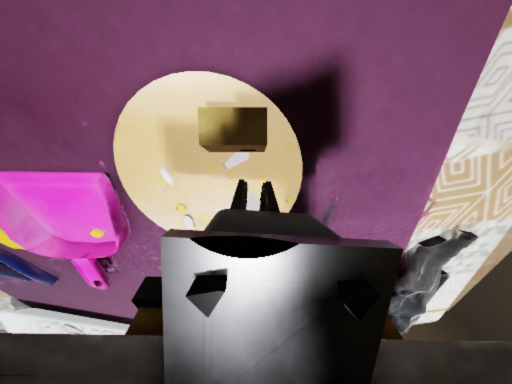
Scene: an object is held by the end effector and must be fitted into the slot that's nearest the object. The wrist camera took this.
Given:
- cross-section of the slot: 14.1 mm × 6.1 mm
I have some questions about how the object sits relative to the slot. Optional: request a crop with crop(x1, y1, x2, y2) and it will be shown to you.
crop(200, 110, 320, 230)
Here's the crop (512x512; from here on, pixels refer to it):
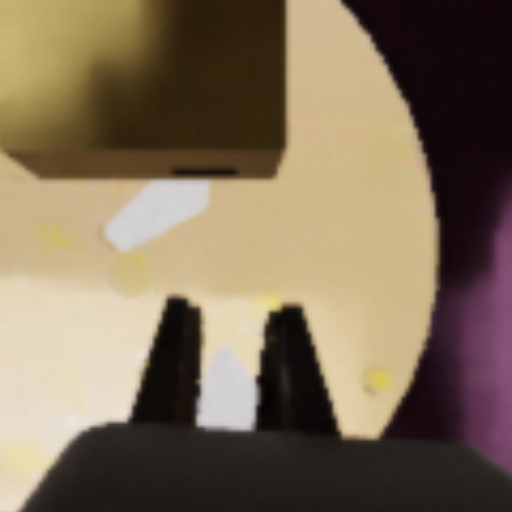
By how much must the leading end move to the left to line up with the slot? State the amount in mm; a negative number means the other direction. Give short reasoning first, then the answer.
Leading end at (224, 346), slot at (205, 171)
Gap along the axis ≈ 36.4 mm
Pushed straight in, it lands at (221, 156)
Its miss has a component of 16.5 px to the right
Scale that way ≈ 4.96 px/mm
Offset = 16.5 / 4.96 = 3.3 mm
Answer: 3.3
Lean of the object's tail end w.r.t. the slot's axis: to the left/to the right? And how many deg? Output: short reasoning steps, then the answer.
Leading end at (224, 346)
10 mm back along its center line: (226, 396)
If it were straight, that would be at (224, 397)
The difference has a component of 1.6 px to the right
At about 5.09 px/mm, that's 1.6 / 5.09 = 0.3 mm
Its tail end leans asin(0.3 / 10) = 2° that way, so its leading end points to the left
Answer: right, 2 degrees
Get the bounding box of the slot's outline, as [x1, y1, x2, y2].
[170, 168, 239, 175]
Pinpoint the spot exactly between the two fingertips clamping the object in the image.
(229, 361)
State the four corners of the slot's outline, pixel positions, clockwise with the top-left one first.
(170, 168), (239, 168), (238, 174), (173, 175)
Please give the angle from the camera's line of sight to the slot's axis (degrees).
78 degrees
